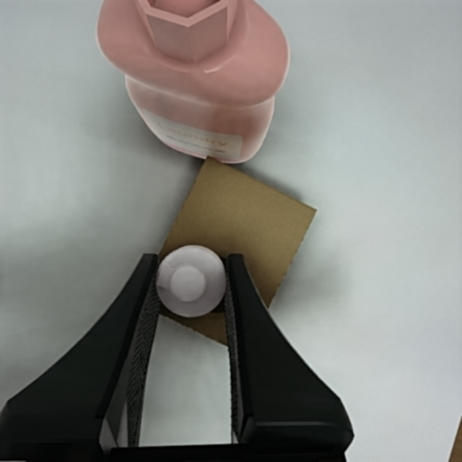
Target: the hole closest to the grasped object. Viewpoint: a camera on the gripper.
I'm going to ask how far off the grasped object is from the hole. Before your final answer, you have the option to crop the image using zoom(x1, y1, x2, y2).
zoom(50, 150, 240, 340)
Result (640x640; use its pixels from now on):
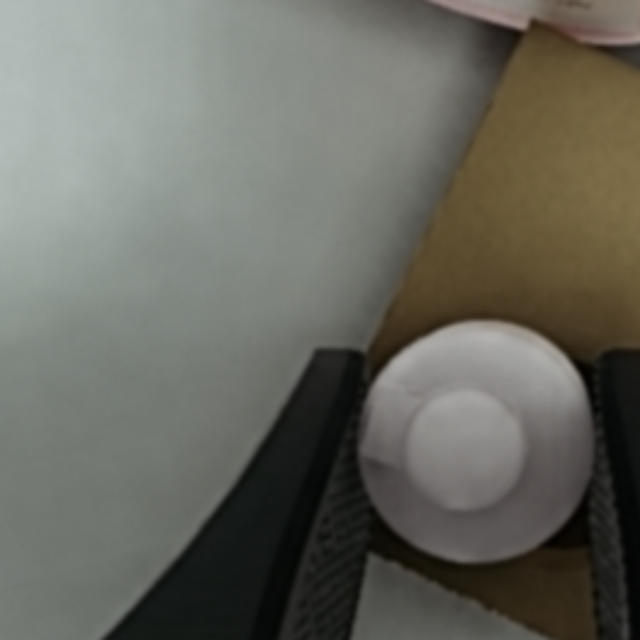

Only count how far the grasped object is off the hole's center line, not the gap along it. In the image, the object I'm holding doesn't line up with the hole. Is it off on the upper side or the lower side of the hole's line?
upper

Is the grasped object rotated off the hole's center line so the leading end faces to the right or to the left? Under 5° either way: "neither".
neither

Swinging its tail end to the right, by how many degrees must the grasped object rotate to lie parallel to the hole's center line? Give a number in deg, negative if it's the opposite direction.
0
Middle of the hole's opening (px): (561, 465)
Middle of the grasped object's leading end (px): (485, 427)
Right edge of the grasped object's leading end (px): (592, 427)
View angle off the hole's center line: 10°
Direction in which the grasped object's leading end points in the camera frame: [-0.03, 0.00, 1.00]
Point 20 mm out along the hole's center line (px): (558, 498)

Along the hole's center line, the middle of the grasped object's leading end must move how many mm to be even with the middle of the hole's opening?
Unclear when looking along the axis: probably 4 to 20 mm. A look from the side would settle it.
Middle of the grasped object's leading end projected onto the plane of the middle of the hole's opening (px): (491, 416)
